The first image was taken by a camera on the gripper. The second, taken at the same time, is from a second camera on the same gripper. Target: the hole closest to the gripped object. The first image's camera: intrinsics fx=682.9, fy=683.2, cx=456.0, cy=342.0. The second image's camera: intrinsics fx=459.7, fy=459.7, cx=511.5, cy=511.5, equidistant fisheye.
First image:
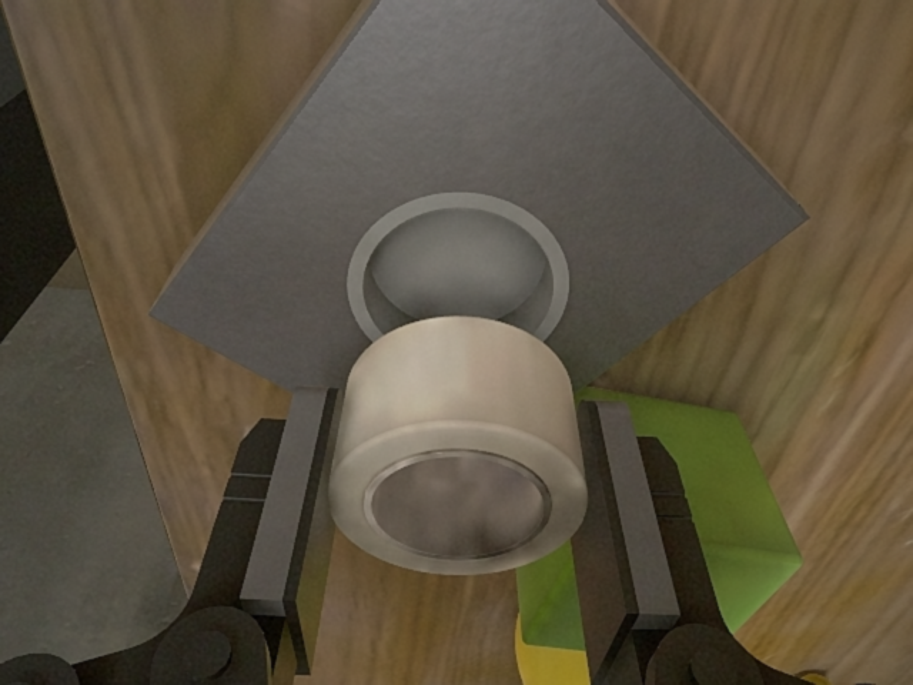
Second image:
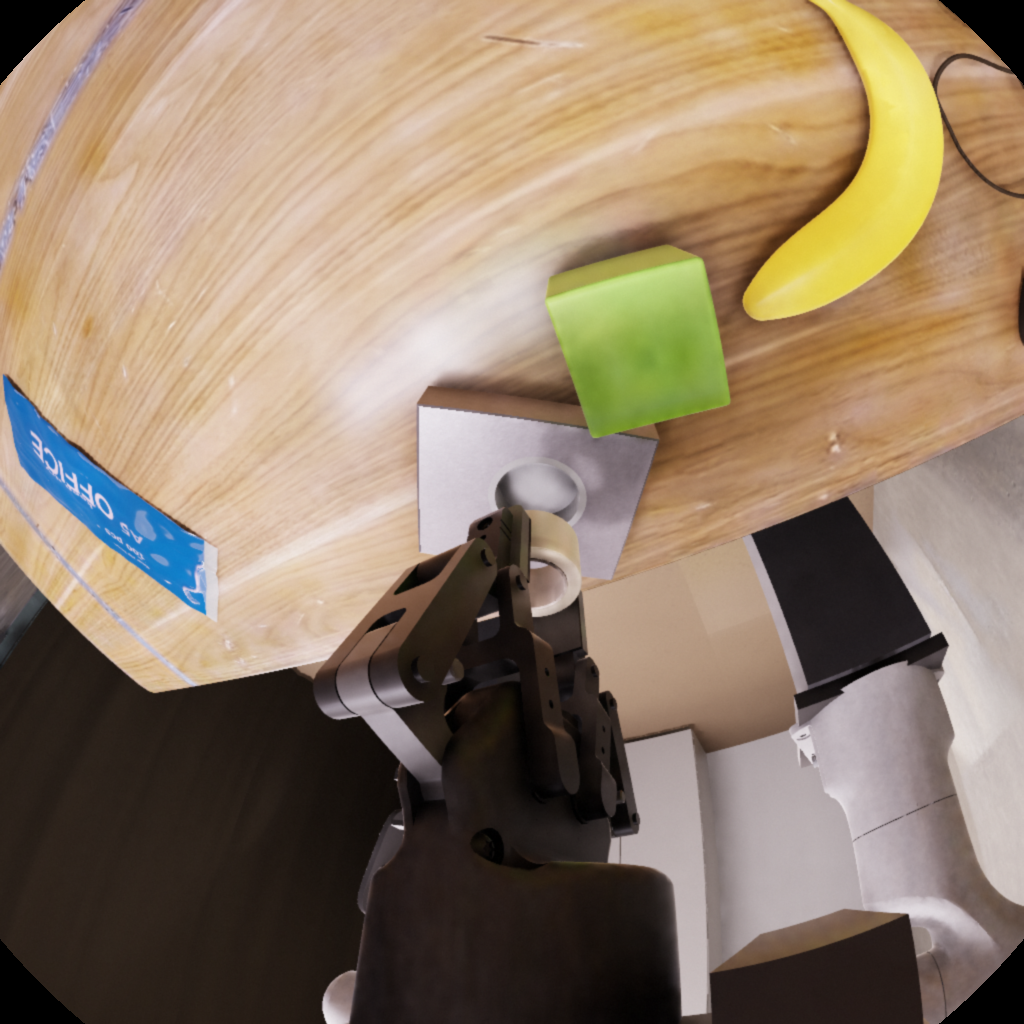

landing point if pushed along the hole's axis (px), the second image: (536, 500)
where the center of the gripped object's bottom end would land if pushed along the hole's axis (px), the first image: (457, 290)
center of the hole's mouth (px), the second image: (537, 499)
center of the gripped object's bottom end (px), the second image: (531, 546)
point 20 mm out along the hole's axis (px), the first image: (459, 353)
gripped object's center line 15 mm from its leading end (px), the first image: (458, 468)
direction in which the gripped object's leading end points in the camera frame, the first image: [0.01, -0.67, 0.74]
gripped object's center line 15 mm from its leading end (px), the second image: (531, 571)
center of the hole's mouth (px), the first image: (458, 292)
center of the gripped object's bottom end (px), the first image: (459, 399)
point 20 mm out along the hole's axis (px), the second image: (534, 525)
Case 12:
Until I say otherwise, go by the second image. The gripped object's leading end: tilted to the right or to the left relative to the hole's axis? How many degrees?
left, 3°
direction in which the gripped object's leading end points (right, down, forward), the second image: [0.05, -0.61, 0.79]
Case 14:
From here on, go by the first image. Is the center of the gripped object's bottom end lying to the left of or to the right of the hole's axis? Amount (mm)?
left, 0.2 mm
